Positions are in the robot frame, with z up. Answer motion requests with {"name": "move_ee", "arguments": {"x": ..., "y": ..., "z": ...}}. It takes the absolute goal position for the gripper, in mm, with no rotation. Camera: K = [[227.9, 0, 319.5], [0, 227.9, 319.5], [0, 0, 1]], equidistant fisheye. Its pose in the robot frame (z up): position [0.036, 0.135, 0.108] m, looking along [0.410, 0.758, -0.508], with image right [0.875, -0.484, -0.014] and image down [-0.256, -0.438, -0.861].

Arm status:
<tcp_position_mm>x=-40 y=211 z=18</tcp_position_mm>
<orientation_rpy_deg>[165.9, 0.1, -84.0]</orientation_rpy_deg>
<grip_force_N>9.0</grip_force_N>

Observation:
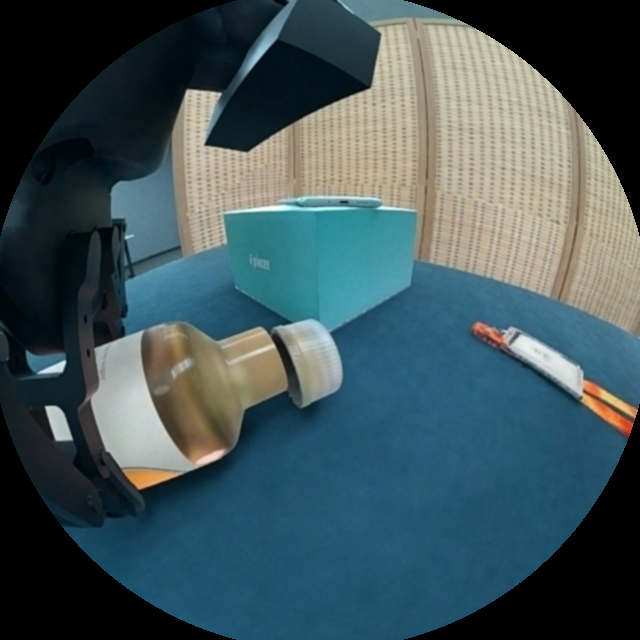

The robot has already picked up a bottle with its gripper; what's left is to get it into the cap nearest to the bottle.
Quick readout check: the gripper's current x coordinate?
-40
